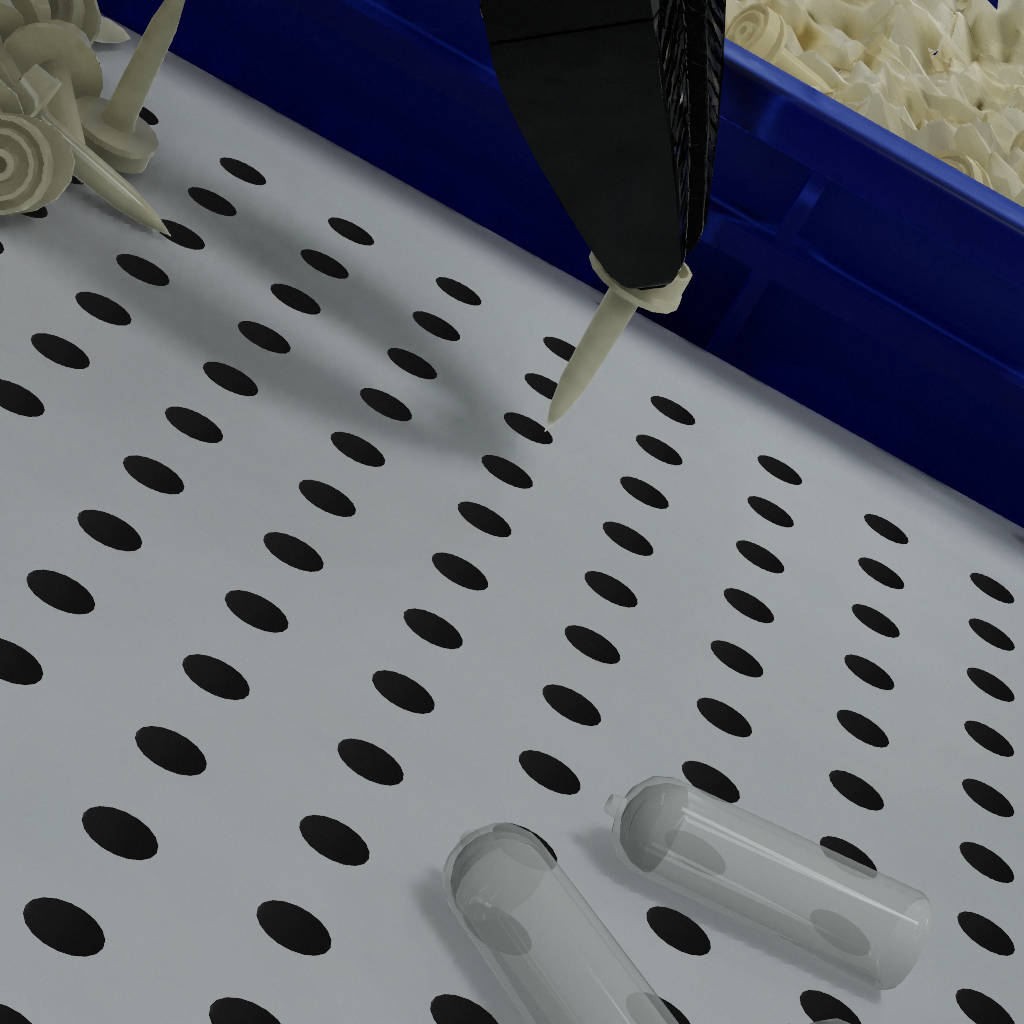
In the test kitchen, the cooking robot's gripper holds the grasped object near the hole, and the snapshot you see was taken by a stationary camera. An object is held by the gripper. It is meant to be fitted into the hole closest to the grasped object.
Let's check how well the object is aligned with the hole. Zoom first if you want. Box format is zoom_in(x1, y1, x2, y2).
zoom_in(380, 300, 640, 560)
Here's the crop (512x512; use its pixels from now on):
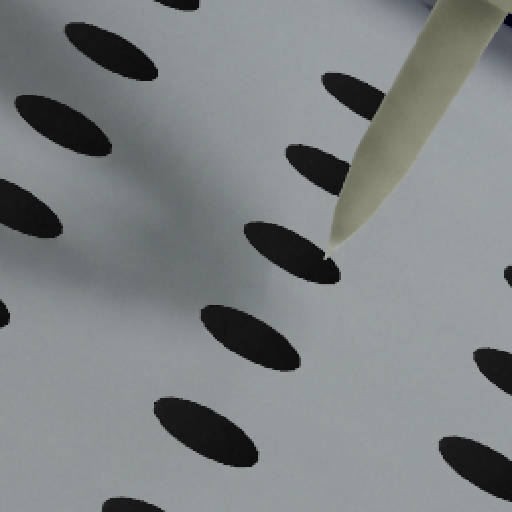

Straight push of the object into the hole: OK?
Not yet. Shift the object 2.3 mm left. Then guide it straight in.

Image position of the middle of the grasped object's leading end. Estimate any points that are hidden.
[323, 260]

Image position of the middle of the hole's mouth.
[250, 338]

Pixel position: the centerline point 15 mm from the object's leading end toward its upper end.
[403, 123]

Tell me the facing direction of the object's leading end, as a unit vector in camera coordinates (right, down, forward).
[-0.47, 0.80, 0.38]

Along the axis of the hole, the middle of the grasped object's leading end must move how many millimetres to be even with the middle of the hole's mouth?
9.2 mm

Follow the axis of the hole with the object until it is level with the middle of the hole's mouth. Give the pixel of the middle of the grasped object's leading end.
[276, 344]

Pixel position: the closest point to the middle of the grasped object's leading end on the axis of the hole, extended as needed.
[298, 254]

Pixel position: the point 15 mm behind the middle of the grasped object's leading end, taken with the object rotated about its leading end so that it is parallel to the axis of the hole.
[402, 122]
